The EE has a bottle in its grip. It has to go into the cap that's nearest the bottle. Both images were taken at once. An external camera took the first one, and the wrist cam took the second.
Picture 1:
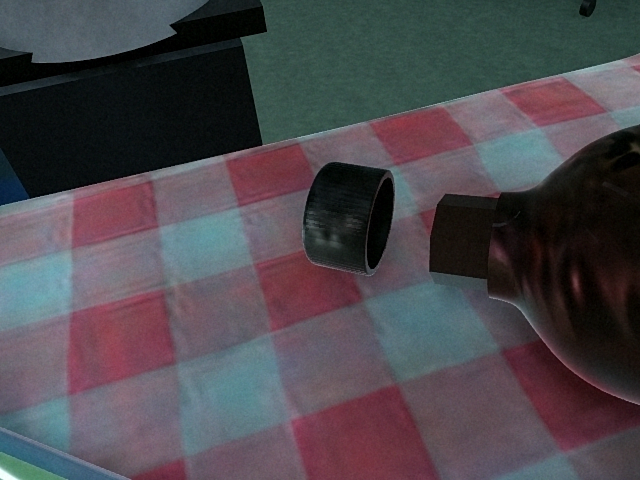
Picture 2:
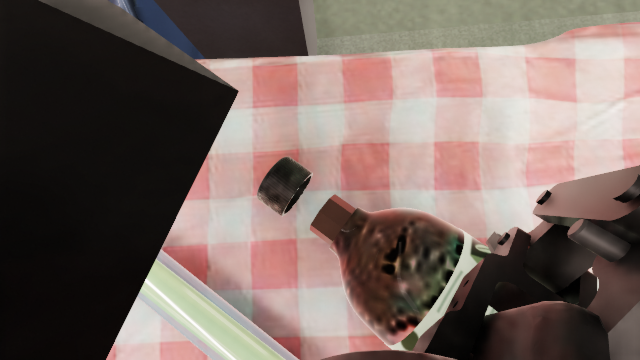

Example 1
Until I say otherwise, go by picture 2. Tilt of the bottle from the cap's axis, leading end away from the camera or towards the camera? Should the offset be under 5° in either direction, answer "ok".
Away
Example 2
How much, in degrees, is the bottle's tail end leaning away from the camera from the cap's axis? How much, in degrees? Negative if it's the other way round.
-7
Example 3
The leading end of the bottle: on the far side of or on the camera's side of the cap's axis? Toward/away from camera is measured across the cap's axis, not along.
Far side
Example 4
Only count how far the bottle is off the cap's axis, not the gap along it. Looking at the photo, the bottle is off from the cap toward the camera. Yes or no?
No
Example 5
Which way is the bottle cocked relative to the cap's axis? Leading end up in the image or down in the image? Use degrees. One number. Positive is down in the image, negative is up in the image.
-1
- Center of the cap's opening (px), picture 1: (380, 223)
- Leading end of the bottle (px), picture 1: (439, 238)
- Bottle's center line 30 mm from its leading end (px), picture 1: (564, 252)
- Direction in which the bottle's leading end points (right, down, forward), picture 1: [-0.91, -0.11, 0.40]
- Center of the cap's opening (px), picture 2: (297, 194)
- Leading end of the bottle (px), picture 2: (322, 211)
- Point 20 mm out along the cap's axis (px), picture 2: (328, 216)
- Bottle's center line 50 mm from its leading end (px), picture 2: (402, 270)
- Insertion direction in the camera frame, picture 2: [-0.82, -0.56, 0.09]
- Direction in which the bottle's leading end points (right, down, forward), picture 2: [-0.80, -0.56, 0.21]
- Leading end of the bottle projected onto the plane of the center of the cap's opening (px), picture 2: (298, 195)
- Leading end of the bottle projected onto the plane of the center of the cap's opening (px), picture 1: (381, 227)
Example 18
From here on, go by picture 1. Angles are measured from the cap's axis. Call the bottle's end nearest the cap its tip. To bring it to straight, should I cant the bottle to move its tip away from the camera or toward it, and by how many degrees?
Tip toward the camera, 5°
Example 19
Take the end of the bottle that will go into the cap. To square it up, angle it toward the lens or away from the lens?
Toward the lens
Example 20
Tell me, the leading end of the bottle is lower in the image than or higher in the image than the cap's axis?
Lower
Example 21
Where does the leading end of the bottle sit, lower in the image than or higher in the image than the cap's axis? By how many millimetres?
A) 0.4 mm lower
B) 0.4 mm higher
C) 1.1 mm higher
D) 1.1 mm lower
D
